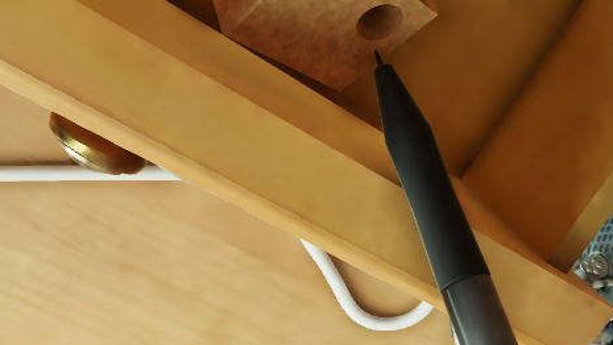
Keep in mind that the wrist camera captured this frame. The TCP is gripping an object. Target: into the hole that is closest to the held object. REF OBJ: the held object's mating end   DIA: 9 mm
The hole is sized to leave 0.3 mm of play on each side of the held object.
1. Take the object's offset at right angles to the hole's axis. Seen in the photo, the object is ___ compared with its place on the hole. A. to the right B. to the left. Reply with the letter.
B

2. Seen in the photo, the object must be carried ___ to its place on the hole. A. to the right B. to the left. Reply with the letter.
A

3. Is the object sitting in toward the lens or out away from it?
out

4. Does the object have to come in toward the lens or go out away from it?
in

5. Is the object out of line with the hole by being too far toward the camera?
No
